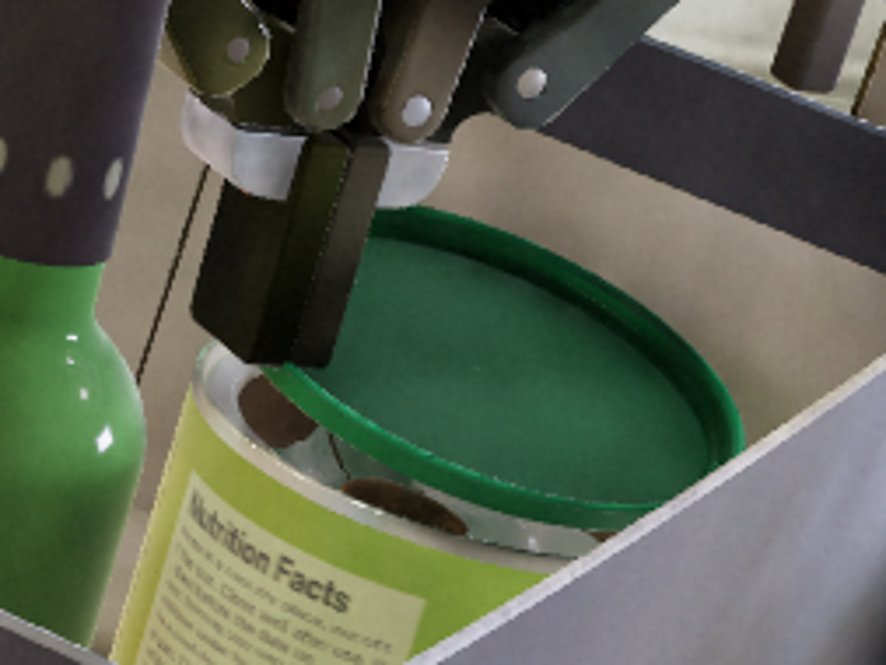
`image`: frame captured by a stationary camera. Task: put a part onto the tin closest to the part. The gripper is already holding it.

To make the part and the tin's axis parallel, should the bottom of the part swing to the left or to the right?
Right
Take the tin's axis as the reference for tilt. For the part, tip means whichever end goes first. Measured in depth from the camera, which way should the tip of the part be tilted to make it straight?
Toward the camera
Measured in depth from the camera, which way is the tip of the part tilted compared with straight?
Away from the camera
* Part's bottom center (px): (473,375)
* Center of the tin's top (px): (457,434)
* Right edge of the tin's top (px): (720,518)
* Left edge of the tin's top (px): (197,351)
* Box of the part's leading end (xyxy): [220, 229, 722, 535]
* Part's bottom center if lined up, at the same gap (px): (474,378)
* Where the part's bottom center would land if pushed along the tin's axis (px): (455,431)
